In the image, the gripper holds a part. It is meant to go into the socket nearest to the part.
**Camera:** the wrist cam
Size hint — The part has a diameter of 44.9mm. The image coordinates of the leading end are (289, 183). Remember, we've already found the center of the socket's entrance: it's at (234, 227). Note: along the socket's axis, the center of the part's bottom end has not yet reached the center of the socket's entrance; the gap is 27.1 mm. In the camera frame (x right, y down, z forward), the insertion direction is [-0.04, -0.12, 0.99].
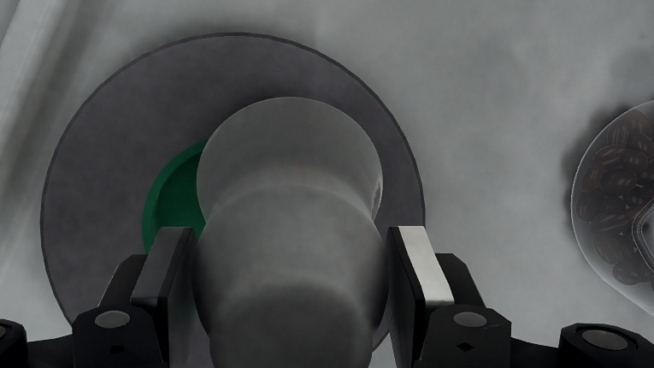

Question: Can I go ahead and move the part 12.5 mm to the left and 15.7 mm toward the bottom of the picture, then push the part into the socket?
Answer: No. Tilt the part's back end 5 degrees to the right and 17 degrees toward the top of the picture, pivoting on its leading end. Then make that move, and guide it straight in.
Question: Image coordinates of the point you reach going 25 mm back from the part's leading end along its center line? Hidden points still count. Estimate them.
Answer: (289, 232)
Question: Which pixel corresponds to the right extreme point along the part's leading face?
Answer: (382, 186)
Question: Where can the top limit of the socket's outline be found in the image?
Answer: (234, 144)
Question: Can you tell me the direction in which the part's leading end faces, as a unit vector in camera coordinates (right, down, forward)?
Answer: [0.04, -0.41, 0.91]
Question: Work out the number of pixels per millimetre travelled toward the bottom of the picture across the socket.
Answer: 3.6
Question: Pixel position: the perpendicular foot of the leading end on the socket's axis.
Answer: (237, 247)
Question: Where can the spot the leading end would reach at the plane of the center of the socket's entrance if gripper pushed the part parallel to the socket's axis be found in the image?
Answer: (280, 171)
